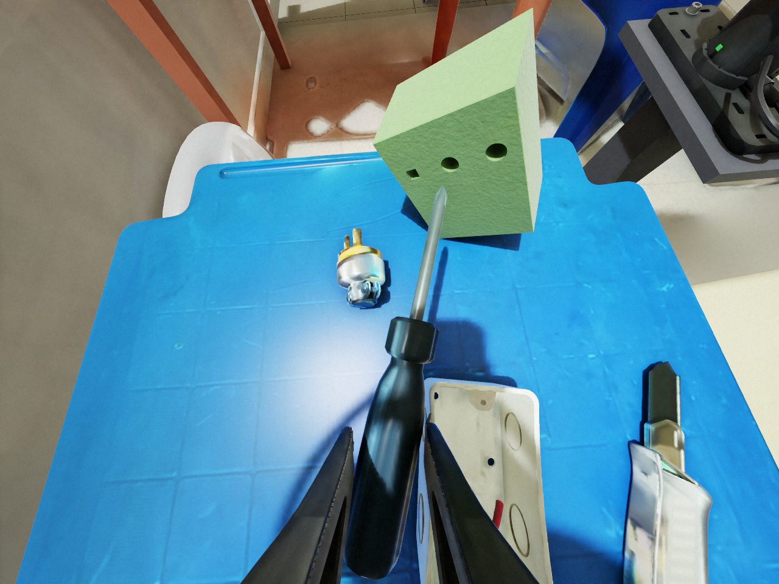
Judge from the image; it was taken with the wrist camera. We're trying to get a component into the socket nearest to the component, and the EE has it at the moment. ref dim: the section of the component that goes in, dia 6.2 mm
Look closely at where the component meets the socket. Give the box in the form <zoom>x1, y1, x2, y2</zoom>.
<zoom>360, 100, 510, 250</zoom>
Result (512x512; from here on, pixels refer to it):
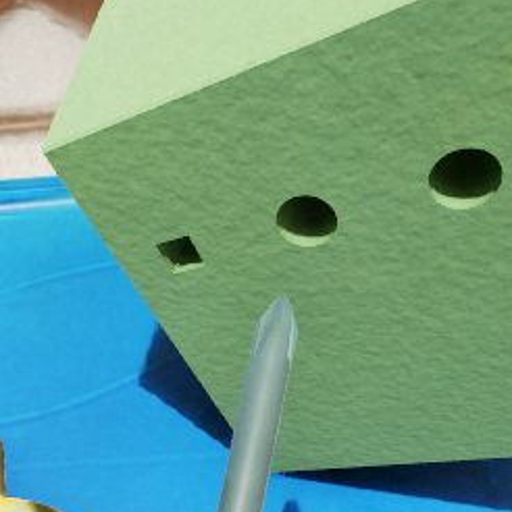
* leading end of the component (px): (283, 296)
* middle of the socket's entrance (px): (306, 221)
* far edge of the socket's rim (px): (299, 245)
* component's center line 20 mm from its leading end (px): (258, 419)
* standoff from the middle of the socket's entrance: 21.8 mm
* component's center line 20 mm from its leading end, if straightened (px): (249, 410)
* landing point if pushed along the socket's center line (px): (317, 184)

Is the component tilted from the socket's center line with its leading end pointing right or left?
left

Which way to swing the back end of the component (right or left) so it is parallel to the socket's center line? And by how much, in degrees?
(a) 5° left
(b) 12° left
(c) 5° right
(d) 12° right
a

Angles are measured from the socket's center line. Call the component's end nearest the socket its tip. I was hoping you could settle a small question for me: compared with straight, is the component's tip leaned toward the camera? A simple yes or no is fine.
Yes

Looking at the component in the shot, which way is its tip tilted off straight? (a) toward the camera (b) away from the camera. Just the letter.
a

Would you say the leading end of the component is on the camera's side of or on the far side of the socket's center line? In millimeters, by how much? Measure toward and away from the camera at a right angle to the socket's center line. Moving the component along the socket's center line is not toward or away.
7.2 mm to the camera's side
